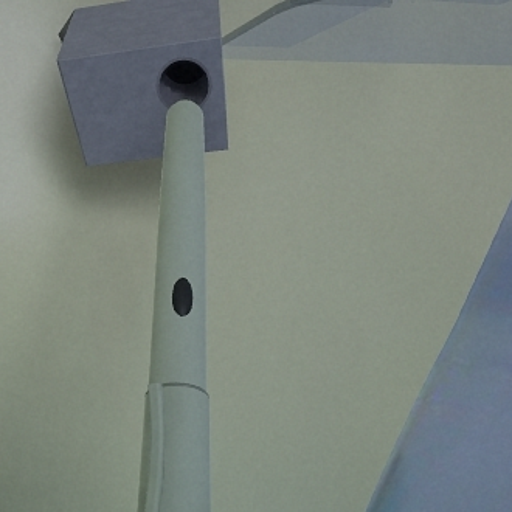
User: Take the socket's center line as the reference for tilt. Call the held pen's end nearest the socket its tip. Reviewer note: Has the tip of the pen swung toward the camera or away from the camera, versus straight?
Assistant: The tip has swung 13° toward the camera.
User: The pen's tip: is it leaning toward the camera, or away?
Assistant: toward
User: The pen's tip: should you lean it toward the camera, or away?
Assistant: away
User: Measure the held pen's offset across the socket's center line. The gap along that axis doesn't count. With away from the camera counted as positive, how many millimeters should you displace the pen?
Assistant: 5.7 mm
